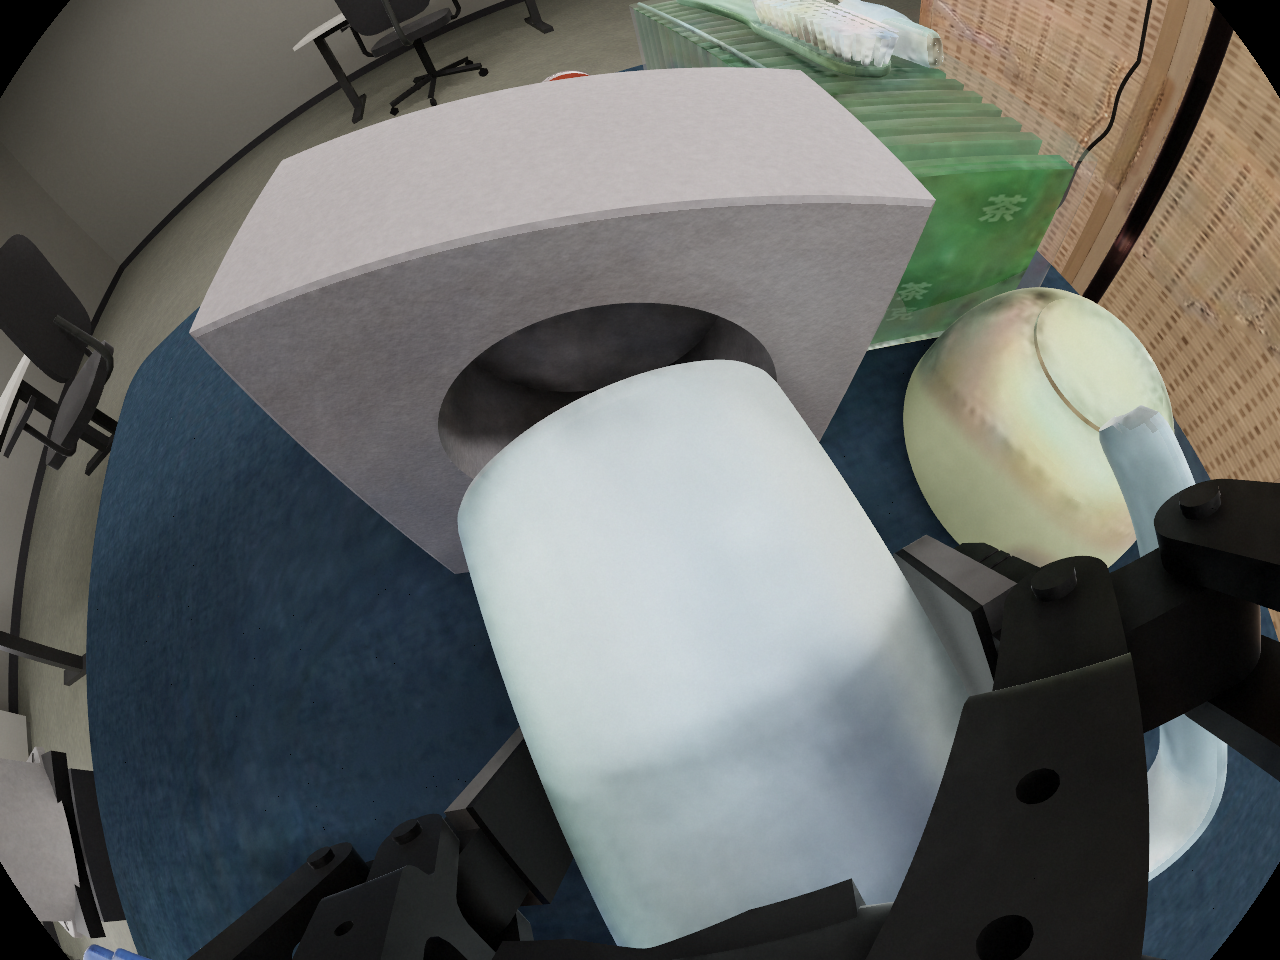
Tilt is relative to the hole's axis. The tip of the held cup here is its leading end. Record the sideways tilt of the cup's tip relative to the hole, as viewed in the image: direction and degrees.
Left, 14.2°

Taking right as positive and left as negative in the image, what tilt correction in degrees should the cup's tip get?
14.2°

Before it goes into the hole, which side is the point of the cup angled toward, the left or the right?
It's angled toward the left.

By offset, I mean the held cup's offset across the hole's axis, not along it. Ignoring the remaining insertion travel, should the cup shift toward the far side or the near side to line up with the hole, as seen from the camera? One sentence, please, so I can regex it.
It should shift toward the far side.

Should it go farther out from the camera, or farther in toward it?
Farther out from the camera, 5 mm.

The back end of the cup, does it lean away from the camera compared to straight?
Yes

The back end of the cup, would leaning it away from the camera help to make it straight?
No
